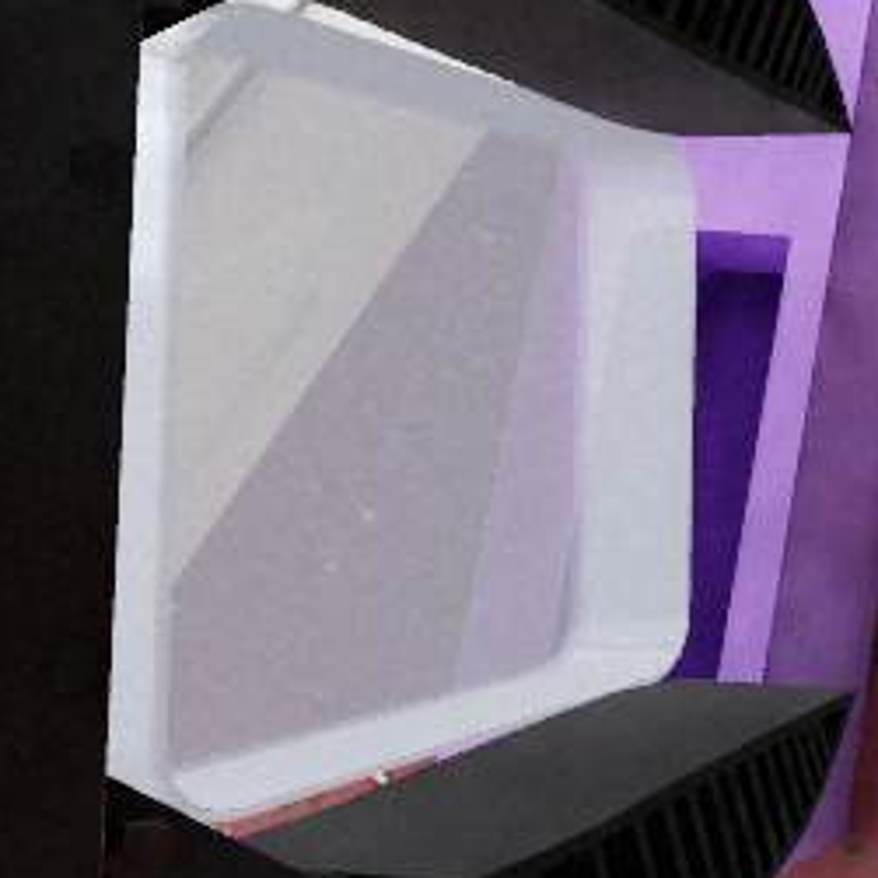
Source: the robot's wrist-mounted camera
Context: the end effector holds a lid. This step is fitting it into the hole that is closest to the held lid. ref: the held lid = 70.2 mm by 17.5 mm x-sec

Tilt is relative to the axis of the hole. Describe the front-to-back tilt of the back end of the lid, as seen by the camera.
Leaning away from the camera

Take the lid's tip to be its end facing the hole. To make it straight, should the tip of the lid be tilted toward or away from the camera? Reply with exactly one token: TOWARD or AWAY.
AWAY

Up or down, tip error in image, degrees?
Up 11°

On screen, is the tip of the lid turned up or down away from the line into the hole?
up

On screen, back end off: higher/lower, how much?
Lower, 11°

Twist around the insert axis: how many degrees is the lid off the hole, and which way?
4°, counterclockwise

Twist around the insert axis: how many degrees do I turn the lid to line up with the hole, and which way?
4°, clockwise

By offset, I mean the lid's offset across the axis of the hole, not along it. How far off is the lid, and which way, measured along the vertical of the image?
9.4 mm toward the top
